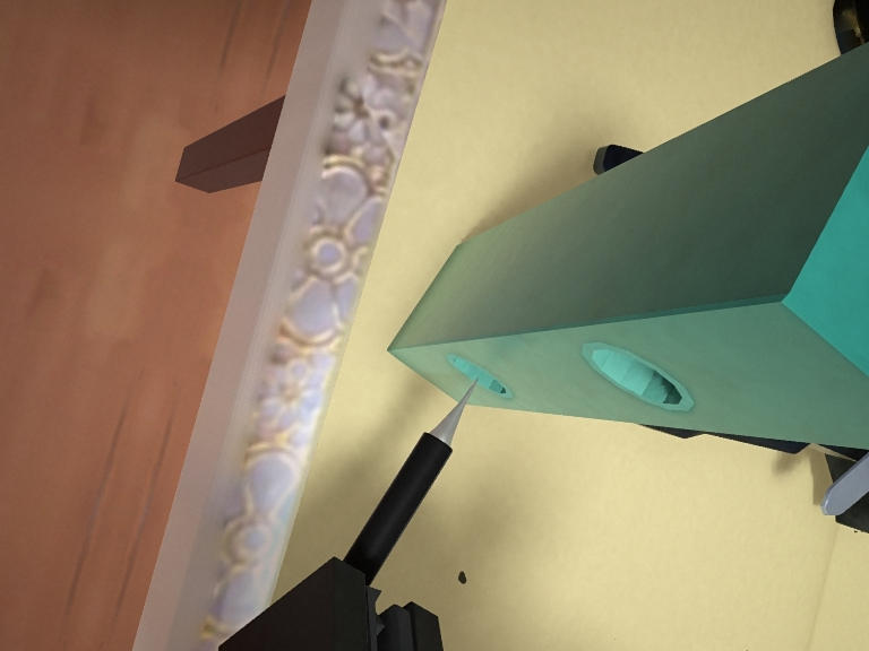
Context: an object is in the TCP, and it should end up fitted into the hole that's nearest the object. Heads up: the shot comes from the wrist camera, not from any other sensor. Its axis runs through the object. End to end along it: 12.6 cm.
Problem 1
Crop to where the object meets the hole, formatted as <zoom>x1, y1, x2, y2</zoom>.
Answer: <zoom>360, 320, 540, 500</zoom>
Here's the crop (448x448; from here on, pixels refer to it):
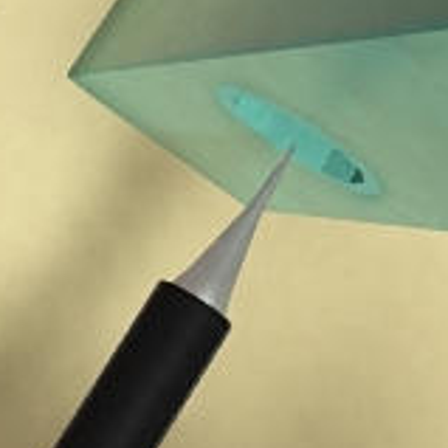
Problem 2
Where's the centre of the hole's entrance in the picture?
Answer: [297, 140]
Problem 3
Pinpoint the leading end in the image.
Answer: [296, 143]
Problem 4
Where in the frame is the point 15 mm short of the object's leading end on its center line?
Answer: [190, 313]
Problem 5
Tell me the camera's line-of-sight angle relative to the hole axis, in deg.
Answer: 78
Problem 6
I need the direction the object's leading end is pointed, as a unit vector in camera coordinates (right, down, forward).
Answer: [0.53, -0.81, 0.23]
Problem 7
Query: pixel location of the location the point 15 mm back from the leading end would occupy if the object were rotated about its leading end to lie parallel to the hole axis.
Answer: [189, 312]
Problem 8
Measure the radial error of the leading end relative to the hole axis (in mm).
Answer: 3.1
